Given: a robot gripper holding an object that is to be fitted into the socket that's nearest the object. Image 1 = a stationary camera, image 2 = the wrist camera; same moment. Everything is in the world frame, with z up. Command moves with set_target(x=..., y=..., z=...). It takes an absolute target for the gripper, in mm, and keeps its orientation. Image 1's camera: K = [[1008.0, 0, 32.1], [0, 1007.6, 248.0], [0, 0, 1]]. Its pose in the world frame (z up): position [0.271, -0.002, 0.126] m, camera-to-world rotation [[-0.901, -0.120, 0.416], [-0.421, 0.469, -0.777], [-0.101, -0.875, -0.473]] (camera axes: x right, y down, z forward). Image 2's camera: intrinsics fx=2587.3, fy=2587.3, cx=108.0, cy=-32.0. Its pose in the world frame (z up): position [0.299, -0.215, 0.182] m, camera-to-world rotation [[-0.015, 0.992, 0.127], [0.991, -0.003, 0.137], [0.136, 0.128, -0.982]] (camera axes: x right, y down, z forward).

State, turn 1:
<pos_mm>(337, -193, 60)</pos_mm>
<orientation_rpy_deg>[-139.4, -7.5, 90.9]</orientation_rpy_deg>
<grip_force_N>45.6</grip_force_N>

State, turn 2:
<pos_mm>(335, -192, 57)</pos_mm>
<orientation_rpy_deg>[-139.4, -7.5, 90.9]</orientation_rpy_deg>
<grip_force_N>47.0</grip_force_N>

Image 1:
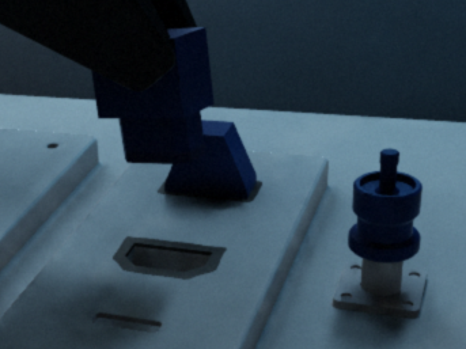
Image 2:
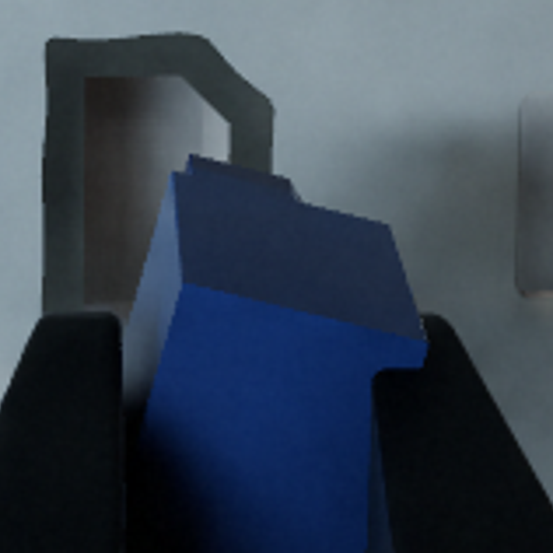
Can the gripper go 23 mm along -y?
set_target(x=335, y=-215, z=57)

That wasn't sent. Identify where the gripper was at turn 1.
(337, -193, 60)

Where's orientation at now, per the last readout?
[-139.4, -7.5, 90.9]
